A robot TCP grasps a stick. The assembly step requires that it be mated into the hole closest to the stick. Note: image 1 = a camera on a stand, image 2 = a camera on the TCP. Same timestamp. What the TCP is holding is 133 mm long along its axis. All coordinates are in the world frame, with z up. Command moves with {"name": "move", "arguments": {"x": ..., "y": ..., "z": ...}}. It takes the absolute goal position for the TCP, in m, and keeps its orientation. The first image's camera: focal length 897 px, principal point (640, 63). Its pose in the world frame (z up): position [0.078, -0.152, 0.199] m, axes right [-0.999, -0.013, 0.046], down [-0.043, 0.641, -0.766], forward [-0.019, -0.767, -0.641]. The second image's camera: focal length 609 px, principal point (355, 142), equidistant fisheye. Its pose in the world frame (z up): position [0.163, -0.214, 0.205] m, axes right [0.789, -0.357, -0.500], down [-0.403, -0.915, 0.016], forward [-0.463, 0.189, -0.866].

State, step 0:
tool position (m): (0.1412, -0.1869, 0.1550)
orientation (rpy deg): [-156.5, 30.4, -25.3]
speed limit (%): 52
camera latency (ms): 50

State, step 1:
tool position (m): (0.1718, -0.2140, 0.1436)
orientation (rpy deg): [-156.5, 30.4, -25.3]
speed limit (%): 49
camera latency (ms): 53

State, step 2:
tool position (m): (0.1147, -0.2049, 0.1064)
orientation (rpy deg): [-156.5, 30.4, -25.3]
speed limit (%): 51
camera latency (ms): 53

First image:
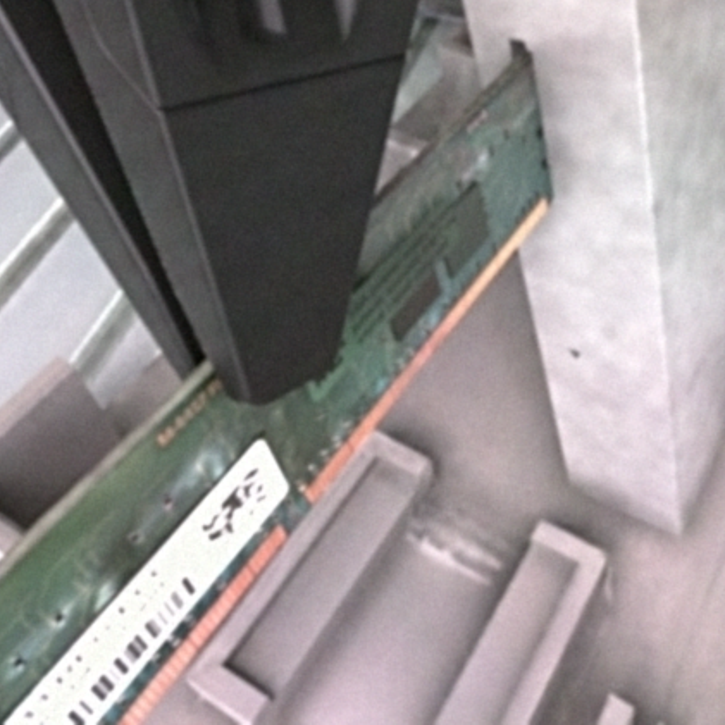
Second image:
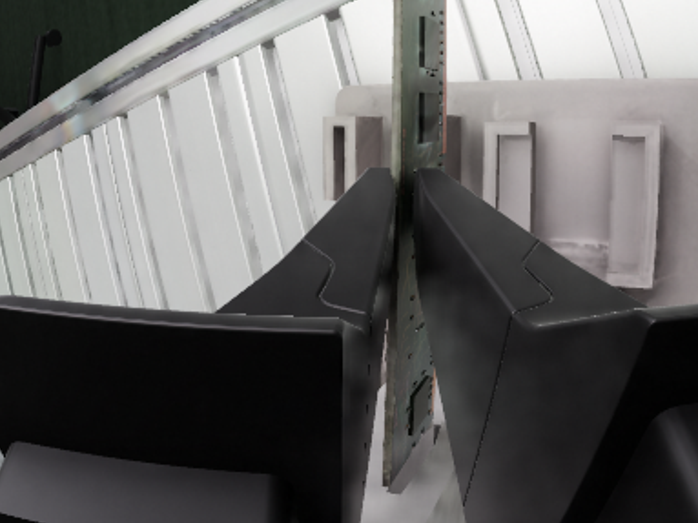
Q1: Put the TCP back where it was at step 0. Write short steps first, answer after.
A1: Now at (0.1147, -0.2049, 0.1064)
Move by (0.0265, 0.0180, 0.0486)
x: 0.1147 + 0.0265 = 0.1412
y: -0.2049 + 0.0180 = -0.1869
z: 0.1064 + 0.0486 = 0.1550
Answer: {"name": "move", "arguments": {"x": 0.1412, "y": -0.1869, "z": 0.1550}}

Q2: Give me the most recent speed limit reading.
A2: 51%
